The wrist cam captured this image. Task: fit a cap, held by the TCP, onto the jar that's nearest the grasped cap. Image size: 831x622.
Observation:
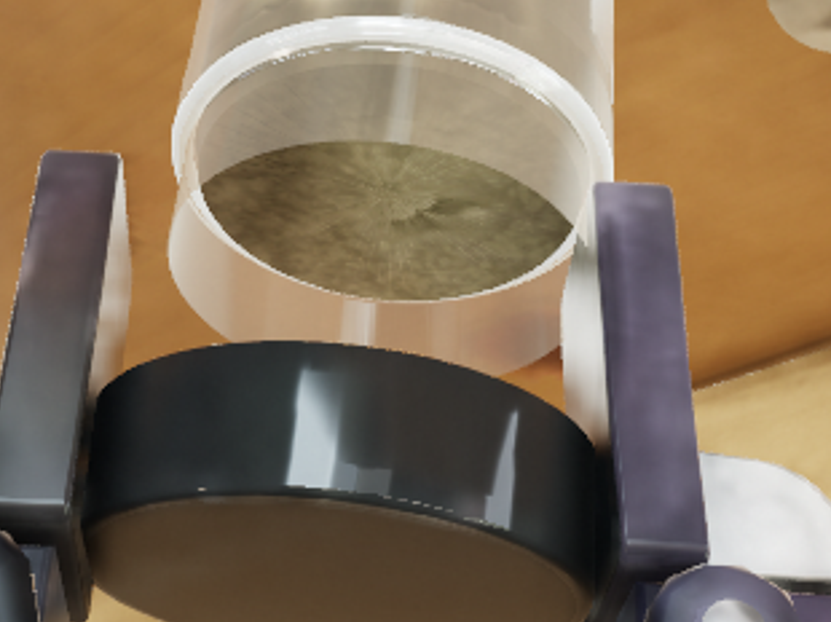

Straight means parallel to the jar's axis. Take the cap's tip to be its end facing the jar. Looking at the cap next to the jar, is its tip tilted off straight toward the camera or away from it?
Its tip is tilted off toward the camera.

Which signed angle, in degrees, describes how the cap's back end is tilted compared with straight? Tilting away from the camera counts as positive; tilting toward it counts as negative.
+7.0°

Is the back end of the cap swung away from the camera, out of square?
Yes

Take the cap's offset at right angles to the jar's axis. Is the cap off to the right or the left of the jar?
It's off to the left.

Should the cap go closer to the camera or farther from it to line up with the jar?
Closer

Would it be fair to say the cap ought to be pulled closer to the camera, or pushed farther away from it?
pulled
